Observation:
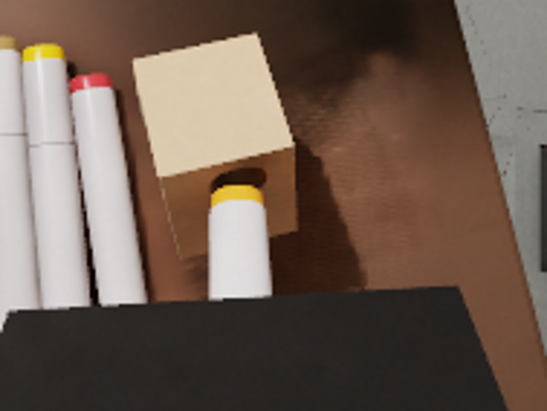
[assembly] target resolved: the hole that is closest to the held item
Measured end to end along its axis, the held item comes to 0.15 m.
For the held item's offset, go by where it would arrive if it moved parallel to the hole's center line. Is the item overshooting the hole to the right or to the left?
left
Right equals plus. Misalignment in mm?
-1.4 mm
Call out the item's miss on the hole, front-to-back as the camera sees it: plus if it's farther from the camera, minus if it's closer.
-3.9 mm
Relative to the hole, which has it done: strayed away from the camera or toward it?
toward
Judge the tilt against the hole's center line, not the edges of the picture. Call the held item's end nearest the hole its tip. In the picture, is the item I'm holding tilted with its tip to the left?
No
